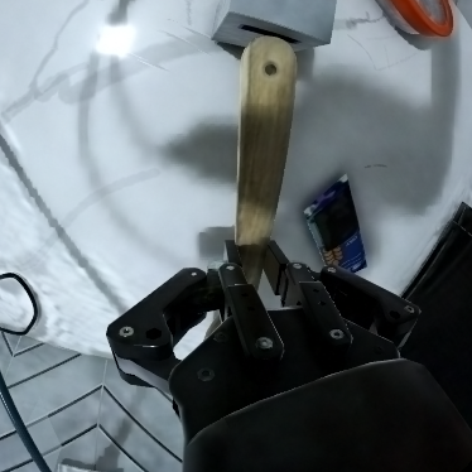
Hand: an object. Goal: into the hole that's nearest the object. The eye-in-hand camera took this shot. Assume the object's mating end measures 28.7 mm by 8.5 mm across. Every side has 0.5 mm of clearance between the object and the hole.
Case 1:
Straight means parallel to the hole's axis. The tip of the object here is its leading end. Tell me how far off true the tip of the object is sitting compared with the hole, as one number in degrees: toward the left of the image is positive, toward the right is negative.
7.7°

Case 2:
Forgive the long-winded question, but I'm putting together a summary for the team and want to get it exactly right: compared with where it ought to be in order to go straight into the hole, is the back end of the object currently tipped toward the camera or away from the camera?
Away
